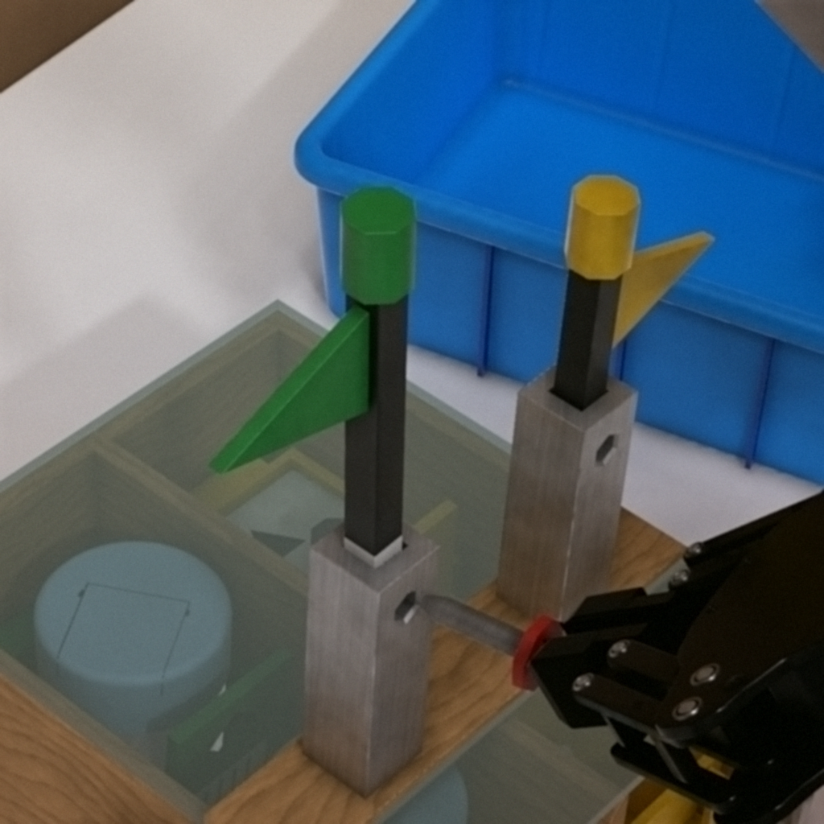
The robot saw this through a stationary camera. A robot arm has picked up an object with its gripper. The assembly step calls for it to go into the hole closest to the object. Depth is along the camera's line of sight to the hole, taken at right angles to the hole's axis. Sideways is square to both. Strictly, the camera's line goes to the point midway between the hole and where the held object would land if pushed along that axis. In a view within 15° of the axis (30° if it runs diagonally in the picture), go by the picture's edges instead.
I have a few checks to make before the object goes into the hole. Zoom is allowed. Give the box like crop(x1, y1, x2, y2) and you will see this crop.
crop(360, 500, 560, 700)
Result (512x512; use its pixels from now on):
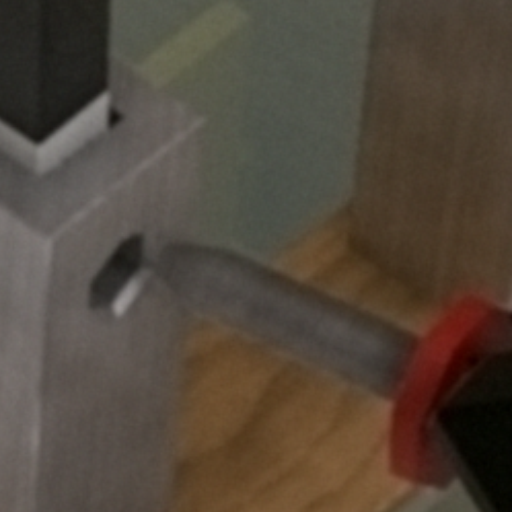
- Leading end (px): (163, 258)
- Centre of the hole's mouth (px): (121, 276)
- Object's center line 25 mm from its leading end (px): (418, 375)
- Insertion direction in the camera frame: [-0.75, -0.47, 0.46]
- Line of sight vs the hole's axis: 65°
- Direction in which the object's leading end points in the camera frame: [-0.83, -0.35, 0.43]
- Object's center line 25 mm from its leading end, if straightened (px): (393, 413)
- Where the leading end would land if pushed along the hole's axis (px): (120, 230)
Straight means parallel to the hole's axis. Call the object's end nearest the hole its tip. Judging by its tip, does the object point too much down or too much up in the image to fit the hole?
down
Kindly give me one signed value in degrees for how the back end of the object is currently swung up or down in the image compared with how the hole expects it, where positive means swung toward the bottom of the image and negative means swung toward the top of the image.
-9°
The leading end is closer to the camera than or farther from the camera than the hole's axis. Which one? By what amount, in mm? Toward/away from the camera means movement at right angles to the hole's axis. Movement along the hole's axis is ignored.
Closer, 5.1 mm
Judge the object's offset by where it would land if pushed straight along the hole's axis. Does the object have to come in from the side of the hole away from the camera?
No
